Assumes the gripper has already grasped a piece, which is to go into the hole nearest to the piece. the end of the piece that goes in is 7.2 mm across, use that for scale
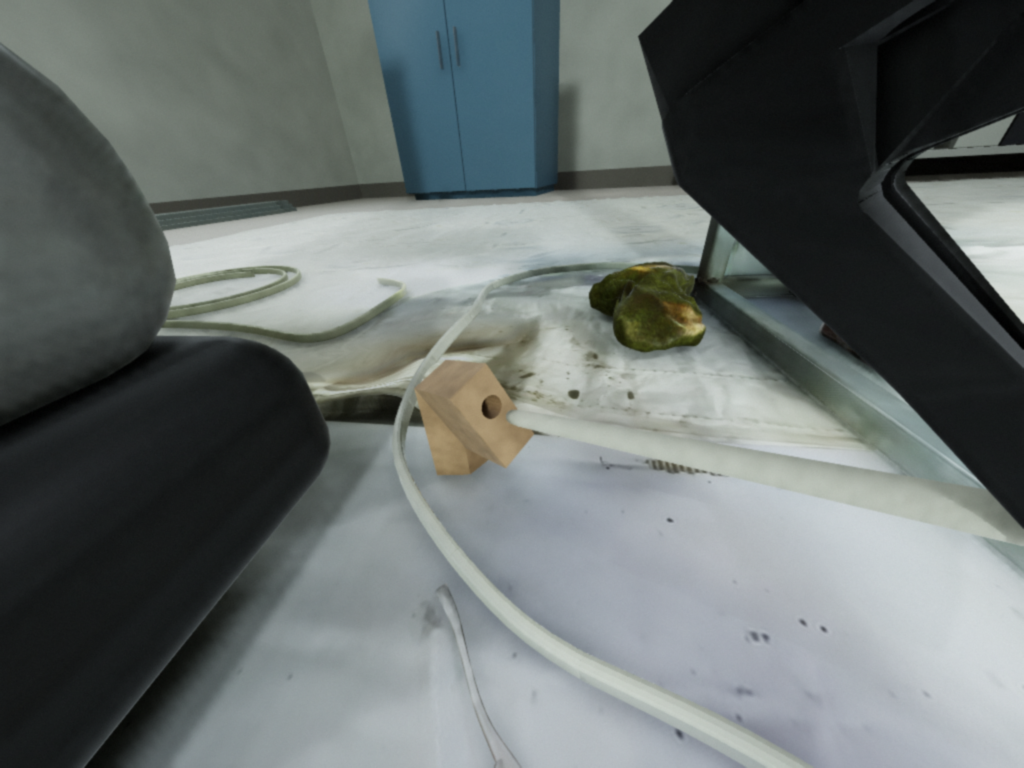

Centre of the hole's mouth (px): (491, 407)
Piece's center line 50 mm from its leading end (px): (600, 434)
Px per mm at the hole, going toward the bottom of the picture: 2.3
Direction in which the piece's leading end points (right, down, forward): [-0.60, -0.04, 0.80]
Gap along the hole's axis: 0.9 mm
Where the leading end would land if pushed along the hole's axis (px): (507, 415)
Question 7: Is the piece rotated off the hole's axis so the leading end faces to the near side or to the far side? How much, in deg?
Far side, 2 degrees
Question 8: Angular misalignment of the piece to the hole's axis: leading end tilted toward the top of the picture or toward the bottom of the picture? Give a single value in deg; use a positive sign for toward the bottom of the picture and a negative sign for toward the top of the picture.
3
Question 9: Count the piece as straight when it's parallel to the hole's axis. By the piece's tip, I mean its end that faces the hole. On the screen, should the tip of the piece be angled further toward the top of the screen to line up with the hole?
Yes
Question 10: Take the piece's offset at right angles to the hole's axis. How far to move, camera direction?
9.7 mm toward the camera.
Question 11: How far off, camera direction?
9.7 mm too far from the camera.
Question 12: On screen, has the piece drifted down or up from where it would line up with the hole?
Down
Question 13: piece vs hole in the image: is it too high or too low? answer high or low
low
